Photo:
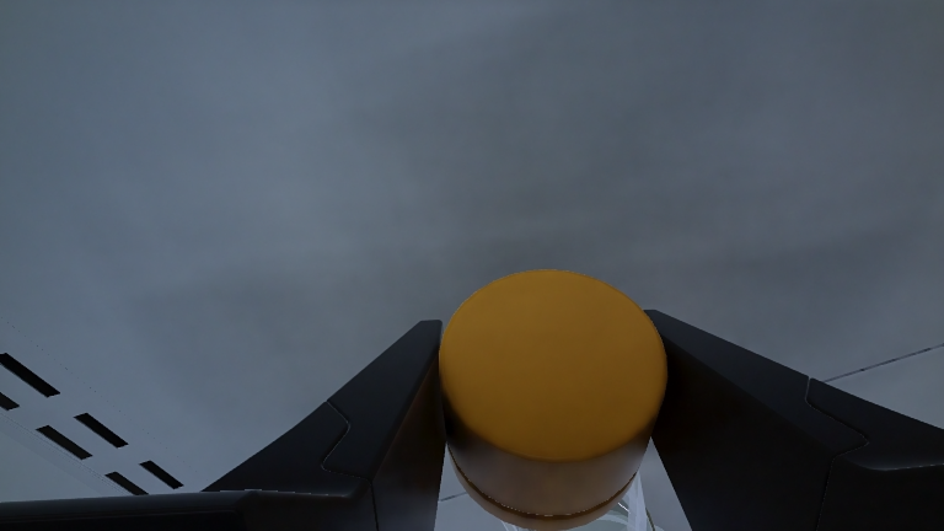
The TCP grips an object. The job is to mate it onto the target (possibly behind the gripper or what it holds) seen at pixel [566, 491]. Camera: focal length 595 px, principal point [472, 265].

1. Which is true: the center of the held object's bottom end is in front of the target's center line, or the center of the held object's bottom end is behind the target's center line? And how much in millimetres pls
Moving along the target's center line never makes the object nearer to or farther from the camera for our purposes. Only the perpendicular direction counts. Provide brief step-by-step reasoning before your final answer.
Lower end at [542, 433], target at [566, 491]
Gap along the axis ≈ 17.3 mm
Pushed straight on, it lands at [559, 477]
Its miss has a component of 15.0 px away from the viewer
Scale that way ≈ 4.98 px/mm
Offset = 15.0 / 4.98 = 3.0 mm
=> behind, 3.0 mm
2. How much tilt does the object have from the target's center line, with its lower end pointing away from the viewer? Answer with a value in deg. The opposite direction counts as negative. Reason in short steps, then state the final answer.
Lower end at [542, 433]
20 mm back along its center line: [549, 372]
If it were straight, that would be at [518, 368]
The difference has a component of 12.3 px toward the viewer
At about 5.38 px/mm, that's 12.3 / 5.38 = 2.3 mm
Its top leans asin(2.3 / 20) = 7° that way, so its lower end points away from the viewer
=> 7
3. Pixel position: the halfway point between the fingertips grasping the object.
[525, 343]
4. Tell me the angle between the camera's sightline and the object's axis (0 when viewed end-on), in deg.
27 degrees
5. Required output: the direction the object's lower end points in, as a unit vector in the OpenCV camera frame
[0.04, 0.67, 0.74]
